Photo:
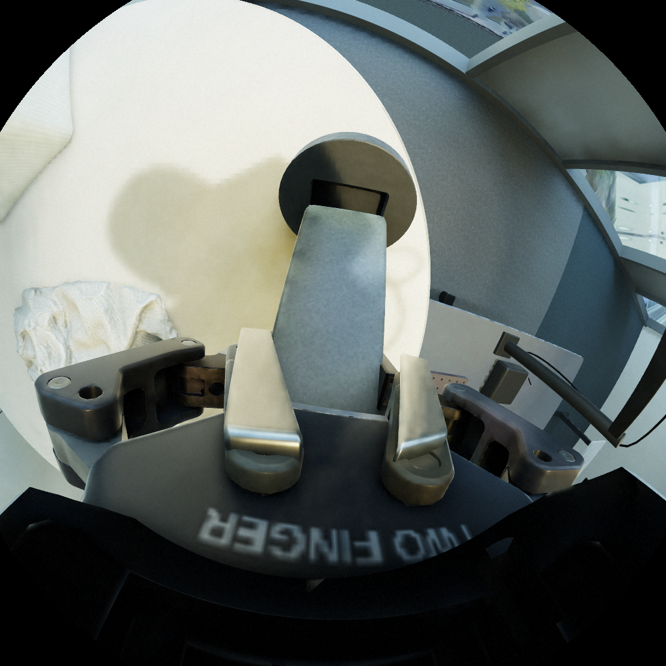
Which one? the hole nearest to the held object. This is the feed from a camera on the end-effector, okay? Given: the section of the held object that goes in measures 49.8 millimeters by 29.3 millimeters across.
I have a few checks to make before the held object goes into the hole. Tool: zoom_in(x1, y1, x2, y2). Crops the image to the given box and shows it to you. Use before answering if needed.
zoom_in(170, 130, 510, 470)
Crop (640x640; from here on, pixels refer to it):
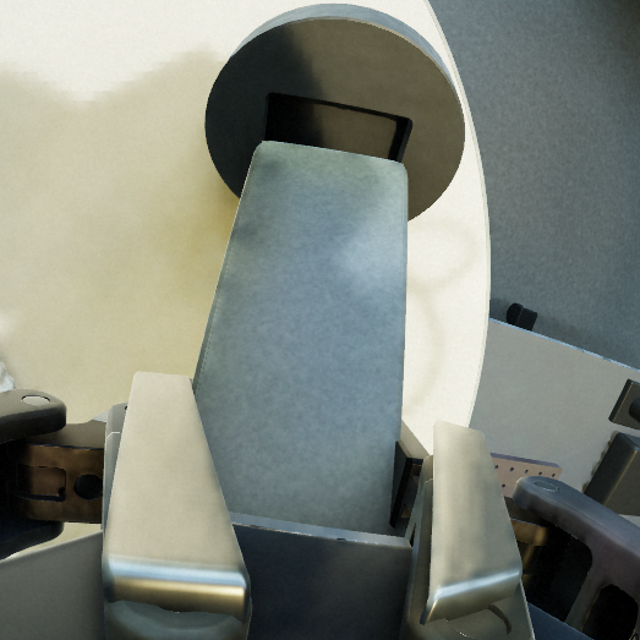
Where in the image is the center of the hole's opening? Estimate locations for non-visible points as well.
[333, 140]
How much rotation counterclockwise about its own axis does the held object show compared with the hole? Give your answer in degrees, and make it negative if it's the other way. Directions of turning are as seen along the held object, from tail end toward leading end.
1
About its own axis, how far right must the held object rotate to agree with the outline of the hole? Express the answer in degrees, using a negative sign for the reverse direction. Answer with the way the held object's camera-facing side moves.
1
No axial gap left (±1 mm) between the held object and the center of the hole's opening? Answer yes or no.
no
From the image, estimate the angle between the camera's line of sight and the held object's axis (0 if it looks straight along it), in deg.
42
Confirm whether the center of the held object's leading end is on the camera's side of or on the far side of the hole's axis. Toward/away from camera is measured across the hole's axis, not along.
far side
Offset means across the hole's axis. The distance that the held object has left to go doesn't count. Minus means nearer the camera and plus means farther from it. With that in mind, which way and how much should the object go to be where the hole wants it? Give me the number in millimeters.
-7.8 mm
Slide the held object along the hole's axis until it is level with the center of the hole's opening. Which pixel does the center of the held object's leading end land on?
[331, 158]
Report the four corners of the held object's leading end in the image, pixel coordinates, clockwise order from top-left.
[265, 137], [403, 160], [384, 218], [261, 197]
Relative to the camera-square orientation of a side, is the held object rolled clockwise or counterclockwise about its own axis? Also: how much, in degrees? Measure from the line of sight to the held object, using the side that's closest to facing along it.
2 deg clockwise
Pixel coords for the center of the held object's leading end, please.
[329, 178]
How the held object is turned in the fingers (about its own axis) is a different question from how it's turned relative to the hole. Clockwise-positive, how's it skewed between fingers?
-3°
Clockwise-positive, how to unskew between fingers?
+3°
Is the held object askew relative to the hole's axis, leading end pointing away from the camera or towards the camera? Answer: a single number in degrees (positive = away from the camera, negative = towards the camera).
-8
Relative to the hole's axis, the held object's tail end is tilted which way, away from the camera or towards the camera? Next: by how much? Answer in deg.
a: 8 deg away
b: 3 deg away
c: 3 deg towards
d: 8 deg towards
a
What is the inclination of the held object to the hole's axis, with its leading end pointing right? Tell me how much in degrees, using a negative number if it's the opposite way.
1
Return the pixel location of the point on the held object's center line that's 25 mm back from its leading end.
[321, 231]
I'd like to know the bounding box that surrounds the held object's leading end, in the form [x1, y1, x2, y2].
[261, 137, 403, 218]
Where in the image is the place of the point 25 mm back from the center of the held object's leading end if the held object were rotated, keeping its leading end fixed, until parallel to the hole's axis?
[323, 222]
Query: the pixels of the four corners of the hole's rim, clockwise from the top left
[266, 91], [414, 119], [392, 188], [258, 163]
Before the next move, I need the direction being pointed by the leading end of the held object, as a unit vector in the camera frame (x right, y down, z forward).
[0.12, -0.90, 0.42]
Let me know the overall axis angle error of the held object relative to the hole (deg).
8
